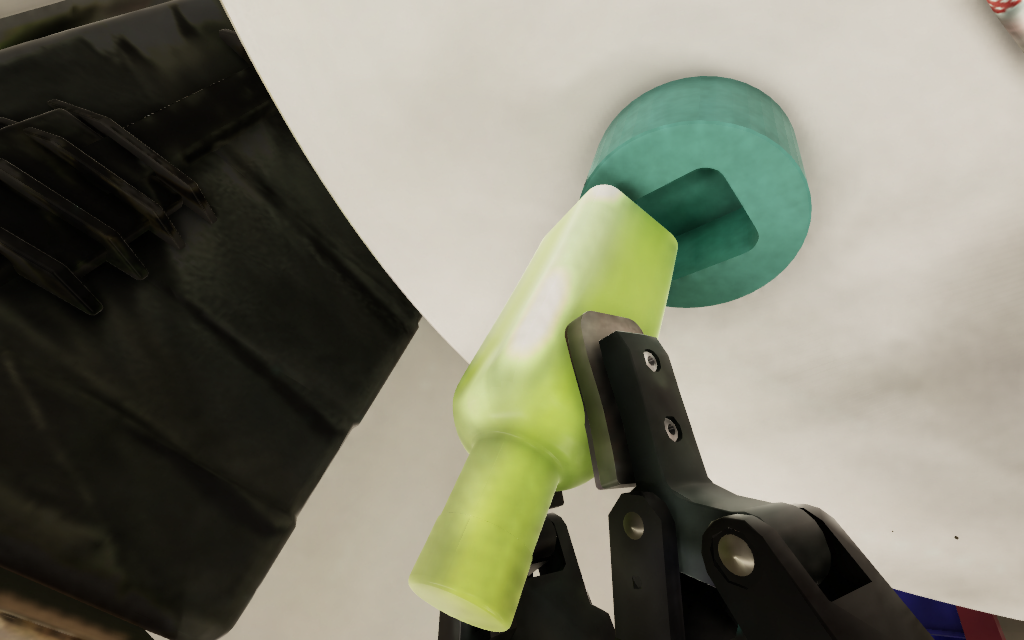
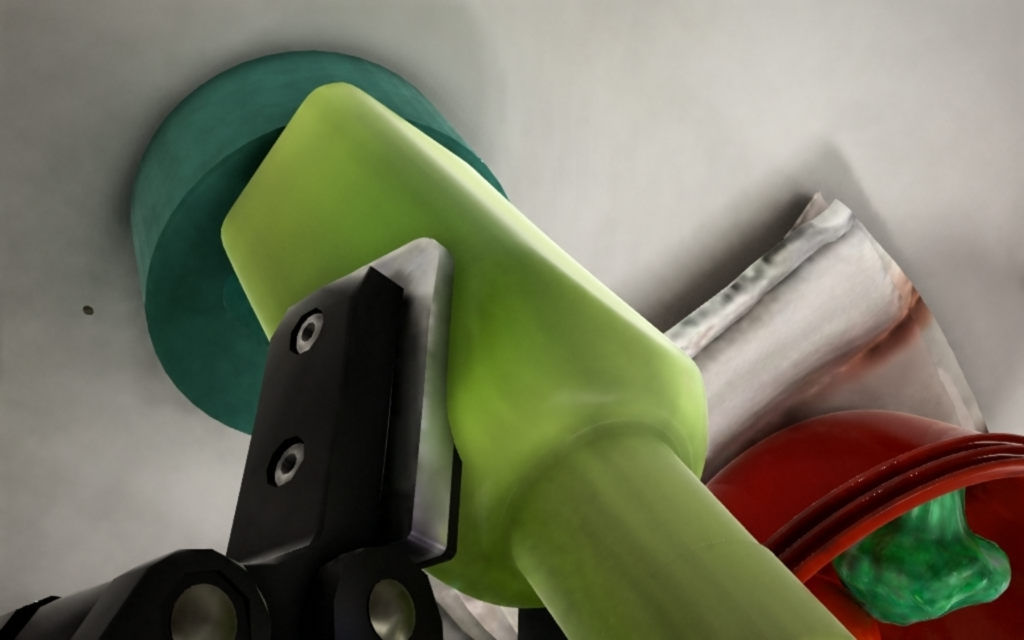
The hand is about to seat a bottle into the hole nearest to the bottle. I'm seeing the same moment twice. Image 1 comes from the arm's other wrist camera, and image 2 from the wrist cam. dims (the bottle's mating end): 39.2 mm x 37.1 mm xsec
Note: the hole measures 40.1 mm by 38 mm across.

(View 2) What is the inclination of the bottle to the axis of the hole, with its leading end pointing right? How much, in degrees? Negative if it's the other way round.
-3

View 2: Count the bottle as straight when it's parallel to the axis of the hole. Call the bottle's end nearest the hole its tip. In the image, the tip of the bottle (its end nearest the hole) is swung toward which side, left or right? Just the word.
left

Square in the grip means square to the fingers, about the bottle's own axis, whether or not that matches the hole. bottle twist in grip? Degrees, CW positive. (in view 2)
-4°

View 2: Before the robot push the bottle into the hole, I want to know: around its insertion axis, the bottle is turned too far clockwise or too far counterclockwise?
Too far counterclockwise

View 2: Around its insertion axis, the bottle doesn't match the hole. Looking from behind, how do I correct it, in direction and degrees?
Clockwise by 16°

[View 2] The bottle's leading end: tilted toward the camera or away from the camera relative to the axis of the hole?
away

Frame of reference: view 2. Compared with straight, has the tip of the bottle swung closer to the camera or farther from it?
farther

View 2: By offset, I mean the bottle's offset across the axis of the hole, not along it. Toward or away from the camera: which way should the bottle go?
Away from the camera

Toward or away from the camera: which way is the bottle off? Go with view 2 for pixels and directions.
Toward the camera
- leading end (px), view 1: (606, 245)
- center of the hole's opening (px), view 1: (683, 229)
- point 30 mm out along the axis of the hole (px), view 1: (679, 285)
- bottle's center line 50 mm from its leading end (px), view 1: (569, 344)
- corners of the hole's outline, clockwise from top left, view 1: (606, 215), (714, 158), (765, 245), (659, 285)
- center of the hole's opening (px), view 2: (347, 295)
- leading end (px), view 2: (355, 210)
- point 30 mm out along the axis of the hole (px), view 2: (388, 379)
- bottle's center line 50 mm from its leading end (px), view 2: (459, 346)
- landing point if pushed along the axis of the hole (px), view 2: (339, 182)
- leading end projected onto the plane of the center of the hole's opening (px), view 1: (611, 225)

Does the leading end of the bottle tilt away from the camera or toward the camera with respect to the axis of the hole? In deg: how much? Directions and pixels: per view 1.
away, 2°
